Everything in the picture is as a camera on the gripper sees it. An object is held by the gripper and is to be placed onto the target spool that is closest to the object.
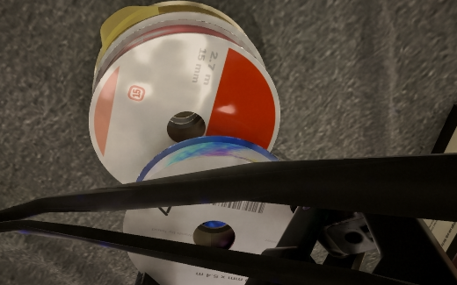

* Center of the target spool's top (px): (186, 129)
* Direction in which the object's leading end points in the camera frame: [0.04, -0.48, 0.87]
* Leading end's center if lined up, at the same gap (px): (192, 166)
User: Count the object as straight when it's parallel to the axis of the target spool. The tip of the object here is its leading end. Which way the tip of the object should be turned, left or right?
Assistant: It should be turned to the left.
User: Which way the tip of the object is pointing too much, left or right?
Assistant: It points too much to the right.
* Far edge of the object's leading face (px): (225, 273)
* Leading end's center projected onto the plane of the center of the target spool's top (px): (205, 171)
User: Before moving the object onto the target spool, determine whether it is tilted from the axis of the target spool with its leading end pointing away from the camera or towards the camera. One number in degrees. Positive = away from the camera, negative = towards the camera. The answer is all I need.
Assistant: +7.3
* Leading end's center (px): (214, 211)
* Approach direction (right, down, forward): [-0.10, -0.57, 0.82]
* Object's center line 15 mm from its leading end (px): (214, 230)
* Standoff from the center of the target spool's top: 33.7 mm
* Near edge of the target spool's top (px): (165, 35)
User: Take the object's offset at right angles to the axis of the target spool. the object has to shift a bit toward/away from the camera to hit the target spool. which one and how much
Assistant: toward, 29.3 mm
